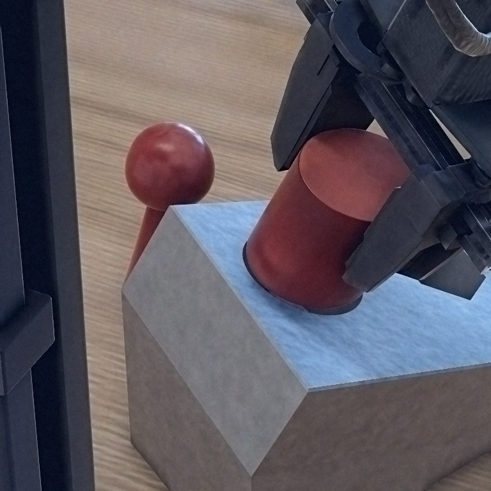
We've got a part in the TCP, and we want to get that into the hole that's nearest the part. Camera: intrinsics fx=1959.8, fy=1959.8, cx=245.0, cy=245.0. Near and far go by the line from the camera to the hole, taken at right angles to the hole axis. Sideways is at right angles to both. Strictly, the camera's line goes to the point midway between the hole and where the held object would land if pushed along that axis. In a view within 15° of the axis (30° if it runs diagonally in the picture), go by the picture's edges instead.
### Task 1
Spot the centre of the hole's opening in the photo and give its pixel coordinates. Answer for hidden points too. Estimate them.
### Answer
(303, 272)
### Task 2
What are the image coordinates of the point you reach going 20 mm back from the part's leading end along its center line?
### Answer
(334, 218)
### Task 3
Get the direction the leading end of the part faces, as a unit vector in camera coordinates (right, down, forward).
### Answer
[-0.36, 0.63, 0.69]
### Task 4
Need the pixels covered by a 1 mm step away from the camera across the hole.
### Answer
1.7
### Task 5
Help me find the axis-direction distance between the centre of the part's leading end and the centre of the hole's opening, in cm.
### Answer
0.83
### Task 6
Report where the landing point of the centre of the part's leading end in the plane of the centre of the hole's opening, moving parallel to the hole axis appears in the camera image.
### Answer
(295, 282)
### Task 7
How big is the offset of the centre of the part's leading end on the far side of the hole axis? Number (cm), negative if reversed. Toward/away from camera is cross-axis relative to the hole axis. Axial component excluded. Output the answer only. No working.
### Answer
-0.70
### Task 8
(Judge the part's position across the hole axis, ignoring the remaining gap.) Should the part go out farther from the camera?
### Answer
Yes
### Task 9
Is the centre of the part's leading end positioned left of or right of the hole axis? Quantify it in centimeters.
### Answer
0.04 cm left
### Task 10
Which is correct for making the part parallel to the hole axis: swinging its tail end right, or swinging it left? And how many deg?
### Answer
0.8° right
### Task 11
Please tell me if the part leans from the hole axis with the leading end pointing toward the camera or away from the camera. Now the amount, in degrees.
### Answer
11.5° away
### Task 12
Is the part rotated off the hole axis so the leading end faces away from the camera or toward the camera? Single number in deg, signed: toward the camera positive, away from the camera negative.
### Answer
-11.5
